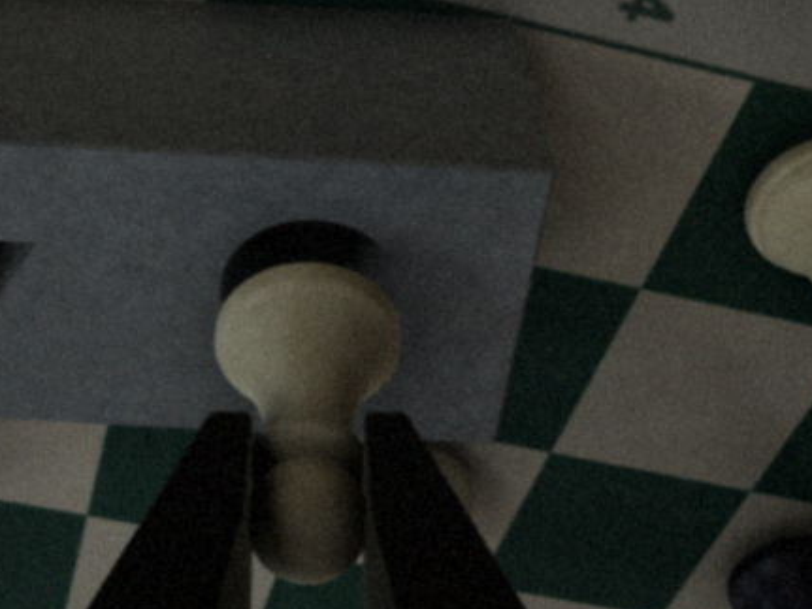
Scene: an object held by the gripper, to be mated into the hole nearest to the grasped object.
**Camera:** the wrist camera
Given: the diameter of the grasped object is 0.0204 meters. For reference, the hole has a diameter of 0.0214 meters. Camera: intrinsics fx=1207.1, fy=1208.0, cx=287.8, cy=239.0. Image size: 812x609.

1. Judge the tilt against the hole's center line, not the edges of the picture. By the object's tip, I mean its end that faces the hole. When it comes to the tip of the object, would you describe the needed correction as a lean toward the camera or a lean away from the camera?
Away
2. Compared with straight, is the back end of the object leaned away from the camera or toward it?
Away from the camera
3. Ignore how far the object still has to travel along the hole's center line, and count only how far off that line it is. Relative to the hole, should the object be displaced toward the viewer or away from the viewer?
Away from the viewer
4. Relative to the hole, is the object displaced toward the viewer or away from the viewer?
Toward the viewer
